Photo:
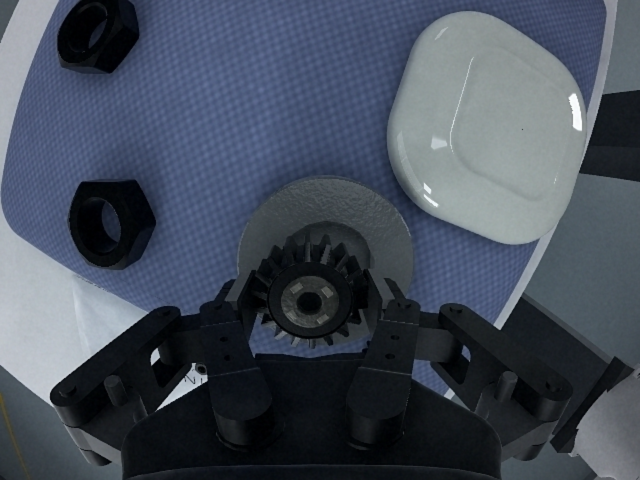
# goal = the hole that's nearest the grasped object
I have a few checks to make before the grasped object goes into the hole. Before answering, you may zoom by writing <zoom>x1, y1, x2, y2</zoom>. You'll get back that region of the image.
<zoom>210, 150, 440, 380</zoom>
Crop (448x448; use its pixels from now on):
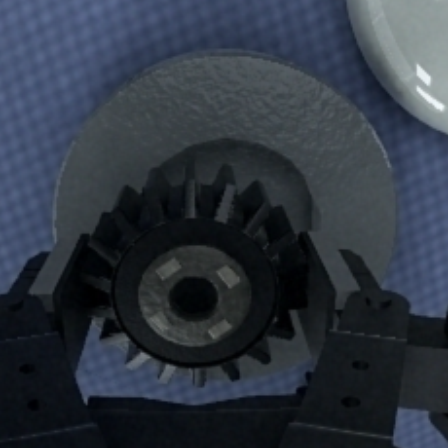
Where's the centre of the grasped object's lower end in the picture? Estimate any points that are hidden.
[194, 259]
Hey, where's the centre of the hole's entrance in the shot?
[227, 232]
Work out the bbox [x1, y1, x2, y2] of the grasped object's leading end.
[93, 159, 296, 348]
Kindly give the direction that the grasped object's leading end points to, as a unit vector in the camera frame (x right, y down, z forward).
[-0.03, -0.25, 0.97]
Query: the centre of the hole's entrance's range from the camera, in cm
17.8 cm
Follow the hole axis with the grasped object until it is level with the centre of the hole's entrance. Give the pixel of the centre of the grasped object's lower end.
[195, 231]
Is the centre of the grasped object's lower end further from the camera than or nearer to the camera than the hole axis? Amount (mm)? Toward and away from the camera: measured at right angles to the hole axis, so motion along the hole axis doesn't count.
Nearer, 0.7 mm
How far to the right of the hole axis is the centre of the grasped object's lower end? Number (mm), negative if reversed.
-9.2
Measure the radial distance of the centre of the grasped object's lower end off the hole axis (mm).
9.2 mm
